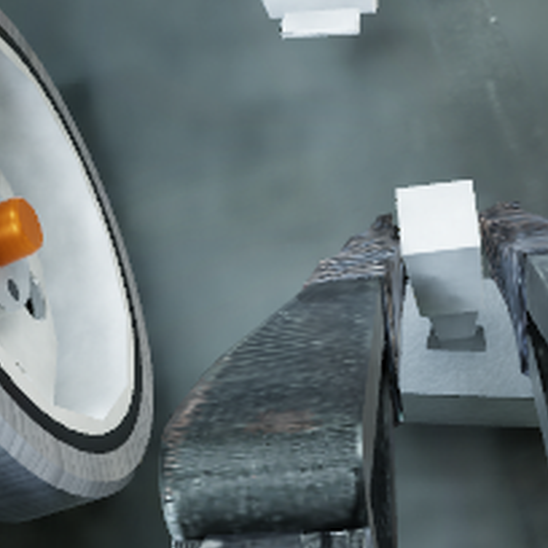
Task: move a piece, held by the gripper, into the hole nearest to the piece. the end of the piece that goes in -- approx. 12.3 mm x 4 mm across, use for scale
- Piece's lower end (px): (456, 330)
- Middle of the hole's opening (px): (456, 338)
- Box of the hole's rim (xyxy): [426, 324, 486, 351]
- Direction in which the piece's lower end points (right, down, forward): [0.08, 0.45, 0.89]
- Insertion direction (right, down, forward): [0.11, 0.44, 0.89]
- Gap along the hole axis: 12.9 mm
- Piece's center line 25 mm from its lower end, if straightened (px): (447, 297)
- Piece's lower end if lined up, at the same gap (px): (452, 323)
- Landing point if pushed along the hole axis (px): (459, 344)

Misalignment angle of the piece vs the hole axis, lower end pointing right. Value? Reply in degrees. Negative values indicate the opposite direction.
-1

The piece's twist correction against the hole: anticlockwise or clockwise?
The twist correction is clockwise.

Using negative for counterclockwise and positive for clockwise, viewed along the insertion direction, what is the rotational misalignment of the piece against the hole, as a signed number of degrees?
-10°

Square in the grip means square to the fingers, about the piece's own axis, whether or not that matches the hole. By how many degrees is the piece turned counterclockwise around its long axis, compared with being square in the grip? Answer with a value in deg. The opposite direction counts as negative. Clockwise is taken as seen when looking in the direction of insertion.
0

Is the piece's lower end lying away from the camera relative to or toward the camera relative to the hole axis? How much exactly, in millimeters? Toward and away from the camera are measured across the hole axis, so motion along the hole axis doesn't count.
1.8 mm toward

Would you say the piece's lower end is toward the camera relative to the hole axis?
Yes
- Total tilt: 1 deg
